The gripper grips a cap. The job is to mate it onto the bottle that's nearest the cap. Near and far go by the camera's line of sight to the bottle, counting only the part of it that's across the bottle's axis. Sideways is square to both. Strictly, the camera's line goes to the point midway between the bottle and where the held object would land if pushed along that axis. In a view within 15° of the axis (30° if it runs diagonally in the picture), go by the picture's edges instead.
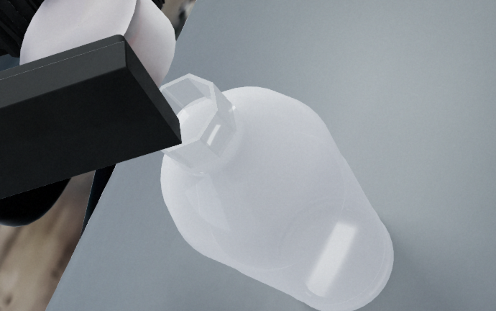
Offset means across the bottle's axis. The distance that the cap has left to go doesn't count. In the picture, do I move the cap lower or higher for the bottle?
Move it higher in the picture.

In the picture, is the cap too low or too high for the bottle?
It's too low in the picture.

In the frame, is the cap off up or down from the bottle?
down

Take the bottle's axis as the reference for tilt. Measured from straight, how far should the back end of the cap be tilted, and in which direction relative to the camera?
1.8°, toward the camera

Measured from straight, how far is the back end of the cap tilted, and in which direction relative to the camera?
1.8°, away from the camera

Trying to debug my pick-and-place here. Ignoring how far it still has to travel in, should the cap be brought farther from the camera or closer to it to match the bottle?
Farther

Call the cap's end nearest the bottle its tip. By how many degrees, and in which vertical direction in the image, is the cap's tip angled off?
2.4° up

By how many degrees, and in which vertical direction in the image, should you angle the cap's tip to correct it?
2.4° down

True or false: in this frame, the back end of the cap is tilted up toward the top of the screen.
False
